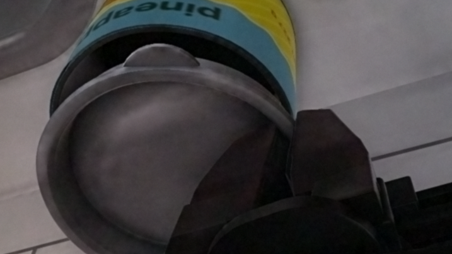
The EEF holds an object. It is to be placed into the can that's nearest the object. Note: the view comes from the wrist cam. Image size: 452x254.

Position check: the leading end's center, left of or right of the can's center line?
Right
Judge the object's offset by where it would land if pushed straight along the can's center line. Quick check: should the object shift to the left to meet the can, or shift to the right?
It should shift to the left.
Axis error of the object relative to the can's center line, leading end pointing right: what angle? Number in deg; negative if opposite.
-1.6
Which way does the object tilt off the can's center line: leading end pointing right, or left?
Left
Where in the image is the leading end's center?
(180,160)
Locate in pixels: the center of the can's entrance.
(171,137)
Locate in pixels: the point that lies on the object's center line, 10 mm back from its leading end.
(176,186)
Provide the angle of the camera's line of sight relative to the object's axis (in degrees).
38.3
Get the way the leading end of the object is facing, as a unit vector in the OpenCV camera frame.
[0.06, -0.58, 0.81]
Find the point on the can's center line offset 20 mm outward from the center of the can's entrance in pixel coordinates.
(158,187)
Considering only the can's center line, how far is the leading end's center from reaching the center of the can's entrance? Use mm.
9 mm
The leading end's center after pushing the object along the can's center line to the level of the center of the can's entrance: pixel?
(185,138)
